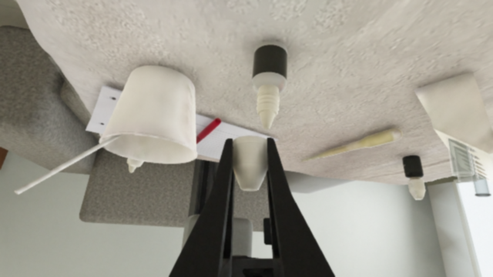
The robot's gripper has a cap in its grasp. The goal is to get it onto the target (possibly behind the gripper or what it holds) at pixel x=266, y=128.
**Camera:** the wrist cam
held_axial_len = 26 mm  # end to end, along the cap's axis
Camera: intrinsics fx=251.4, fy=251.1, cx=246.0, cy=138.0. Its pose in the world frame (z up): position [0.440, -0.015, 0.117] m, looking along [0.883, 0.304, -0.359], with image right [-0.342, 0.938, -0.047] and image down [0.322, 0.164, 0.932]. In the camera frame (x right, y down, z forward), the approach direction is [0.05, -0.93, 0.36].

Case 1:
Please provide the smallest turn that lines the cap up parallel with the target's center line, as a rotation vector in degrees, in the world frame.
[1, 0, 0]
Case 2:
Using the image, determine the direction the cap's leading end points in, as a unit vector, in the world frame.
[0.00, -0.02, -1.00]
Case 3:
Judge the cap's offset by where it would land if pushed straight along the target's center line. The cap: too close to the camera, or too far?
Too close
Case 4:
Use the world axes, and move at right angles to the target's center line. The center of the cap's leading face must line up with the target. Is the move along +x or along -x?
+x
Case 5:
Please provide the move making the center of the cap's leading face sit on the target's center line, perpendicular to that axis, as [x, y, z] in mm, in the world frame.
[4.7, 11.2, 0.0]
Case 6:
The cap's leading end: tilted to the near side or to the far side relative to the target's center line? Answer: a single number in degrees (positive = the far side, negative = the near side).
-1
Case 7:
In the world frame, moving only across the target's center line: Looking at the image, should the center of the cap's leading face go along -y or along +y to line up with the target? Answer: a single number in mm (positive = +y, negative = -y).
11
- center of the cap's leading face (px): [250, 142]
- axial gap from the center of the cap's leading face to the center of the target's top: 12 mm
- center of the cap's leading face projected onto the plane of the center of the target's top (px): [251, 121]
